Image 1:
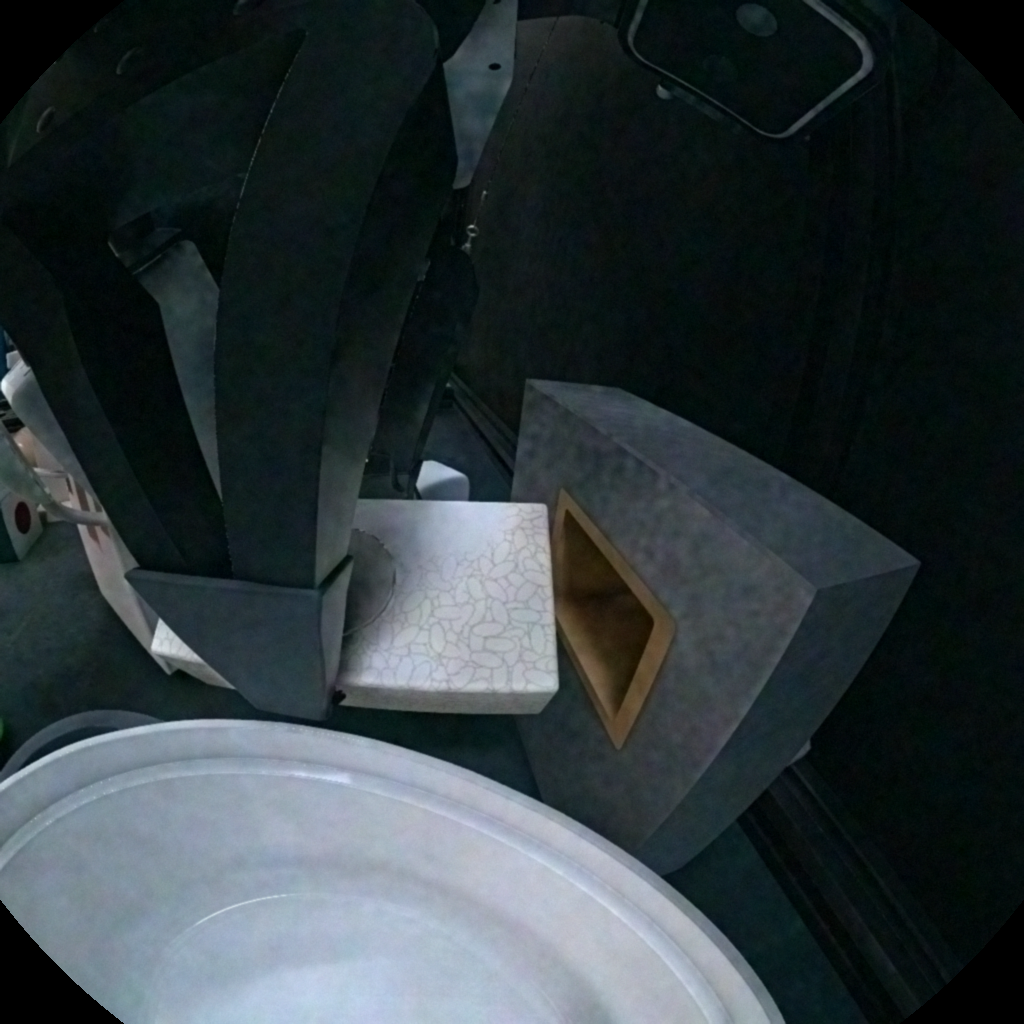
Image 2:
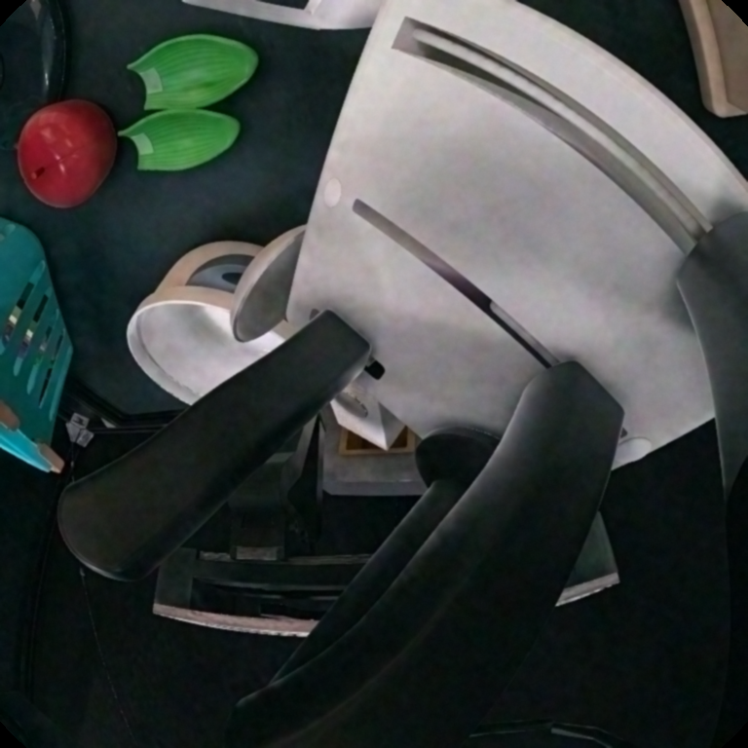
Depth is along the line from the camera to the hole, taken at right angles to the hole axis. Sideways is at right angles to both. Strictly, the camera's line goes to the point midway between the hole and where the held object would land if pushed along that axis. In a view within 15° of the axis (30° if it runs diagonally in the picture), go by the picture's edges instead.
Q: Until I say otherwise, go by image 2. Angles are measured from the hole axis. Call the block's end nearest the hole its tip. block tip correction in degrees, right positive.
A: 12
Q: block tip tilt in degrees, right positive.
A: -12
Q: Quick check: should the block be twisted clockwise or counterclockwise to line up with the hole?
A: counterclockwise
